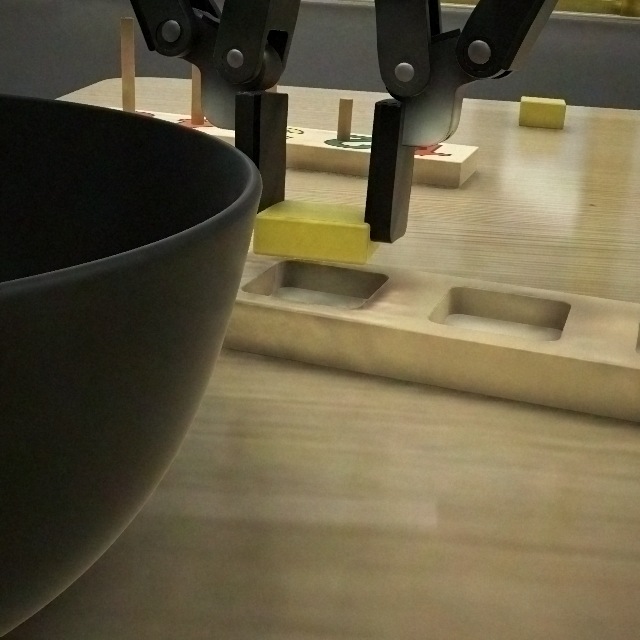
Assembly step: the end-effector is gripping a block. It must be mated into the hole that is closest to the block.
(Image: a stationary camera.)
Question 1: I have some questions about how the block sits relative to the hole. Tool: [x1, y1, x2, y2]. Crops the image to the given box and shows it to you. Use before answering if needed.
[180, 150, 480, 450]
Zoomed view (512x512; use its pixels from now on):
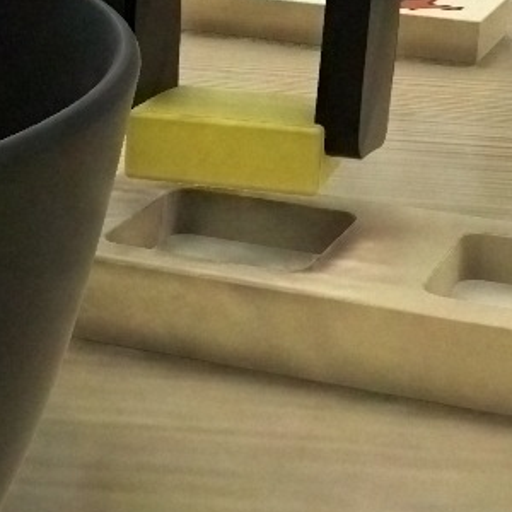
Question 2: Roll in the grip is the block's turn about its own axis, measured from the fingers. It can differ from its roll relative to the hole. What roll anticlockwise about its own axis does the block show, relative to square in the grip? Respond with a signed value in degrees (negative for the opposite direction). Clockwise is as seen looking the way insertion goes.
7
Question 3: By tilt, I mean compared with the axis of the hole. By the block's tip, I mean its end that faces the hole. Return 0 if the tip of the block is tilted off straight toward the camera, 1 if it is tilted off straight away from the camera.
0
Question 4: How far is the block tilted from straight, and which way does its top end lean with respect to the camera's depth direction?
4 degrees, top end away from the camera
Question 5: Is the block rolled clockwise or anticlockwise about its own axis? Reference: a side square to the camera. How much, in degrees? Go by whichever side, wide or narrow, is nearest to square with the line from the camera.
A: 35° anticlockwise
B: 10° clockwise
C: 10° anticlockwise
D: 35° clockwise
B
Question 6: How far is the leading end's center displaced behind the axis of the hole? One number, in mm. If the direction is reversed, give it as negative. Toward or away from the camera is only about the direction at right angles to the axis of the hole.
-0.3
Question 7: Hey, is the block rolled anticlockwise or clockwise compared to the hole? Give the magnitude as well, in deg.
Anticlockwise, 7°
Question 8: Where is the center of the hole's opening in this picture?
(234, 226)
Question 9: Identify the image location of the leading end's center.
(238, 171)
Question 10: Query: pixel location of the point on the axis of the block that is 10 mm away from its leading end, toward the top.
(242, 109)
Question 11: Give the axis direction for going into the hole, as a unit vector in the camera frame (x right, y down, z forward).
[-0.06, 0.94, 0.32]
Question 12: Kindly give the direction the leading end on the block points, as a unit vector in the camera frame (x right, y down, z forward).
[-0.06, 0.96, 0.26]
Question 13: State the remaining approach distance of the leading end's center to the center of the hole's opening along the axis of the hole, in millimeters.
9.4 mm
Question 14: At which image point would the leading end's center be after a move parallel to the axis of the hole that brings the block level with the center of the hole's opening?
(234, 226)
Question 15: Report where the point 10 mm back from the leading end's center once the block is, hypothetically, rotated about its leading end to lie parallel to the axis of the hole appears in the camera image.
(242, 110)
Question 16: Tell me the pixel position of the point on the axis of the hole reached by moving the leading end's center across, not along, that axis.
(238, 170)
